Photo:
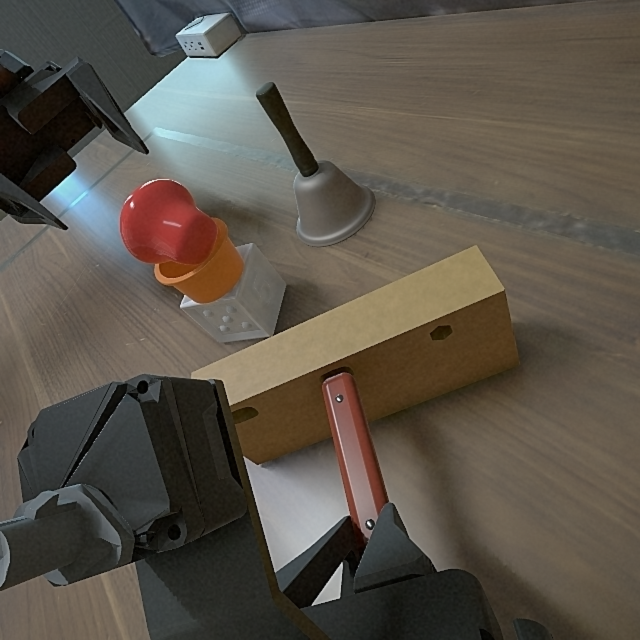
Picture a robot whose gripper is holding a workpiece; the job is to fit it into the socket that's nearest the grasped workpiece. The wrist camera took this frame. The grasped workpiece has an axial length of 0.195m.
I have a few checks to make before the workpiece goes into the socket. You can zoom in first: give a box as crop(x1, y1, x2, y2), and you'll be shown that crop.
crop(260, 320, 470, 530)
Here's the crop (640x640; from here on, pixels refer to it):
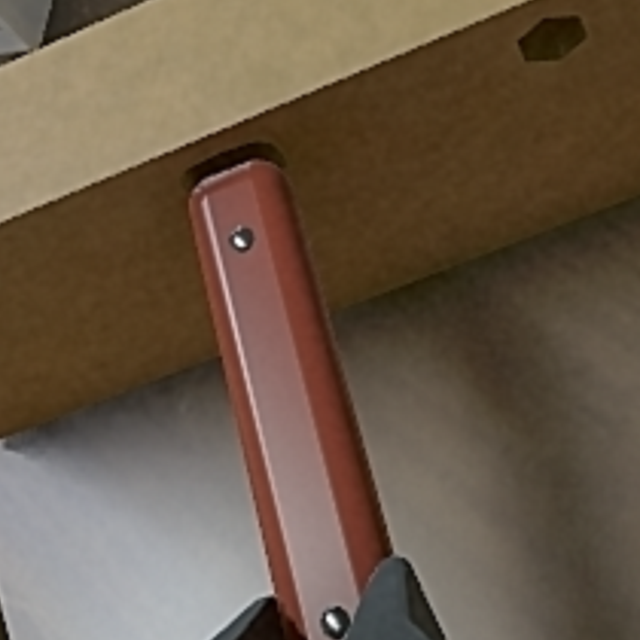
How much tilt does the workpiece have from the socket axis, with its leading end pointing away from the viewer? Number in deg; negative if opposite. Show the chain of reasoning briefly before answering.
Leading end at [235, 174]
50 mm back along its center line: [311, 477]
If it were straight, that would be at [303, 463]
The difference has a component of 18.5 px away from the viewer
At about 2.88 px/mm, that's 18.5 / 2.88 = 6.4 mm
Its tail end leans asin(6.4 / 50) = 7° that way, so its leading end points toward the viewer
Answer: -7
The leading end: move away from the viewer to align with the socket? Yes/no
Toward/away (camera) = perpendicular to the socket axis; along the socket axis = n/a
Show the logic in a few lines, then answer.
Leading end at [235, 174], socket at [232, 171]
Gap along the axis ≈ 3.6 mm
Pushed straight in, it lands at [231, 157]
Its miss has a component of 13.8 px toward the viewer
Scale that way ≈ 3.46 px/mm
Offset = 13.8 / 3.46 = 4.0 mm
Answer: yes
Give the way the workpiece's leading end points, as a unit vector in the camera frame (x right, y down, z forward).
[-0.20, -0.80, 0.57]
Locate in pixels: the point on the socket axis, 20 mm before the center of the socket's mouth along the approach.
[256, 273]
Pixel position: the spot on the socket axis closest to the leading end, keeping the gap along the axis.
[236, 188]
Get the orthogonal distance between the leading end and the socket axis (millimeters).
4.0 mm
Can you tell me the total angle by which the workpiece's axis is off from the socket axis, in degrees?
7 deg
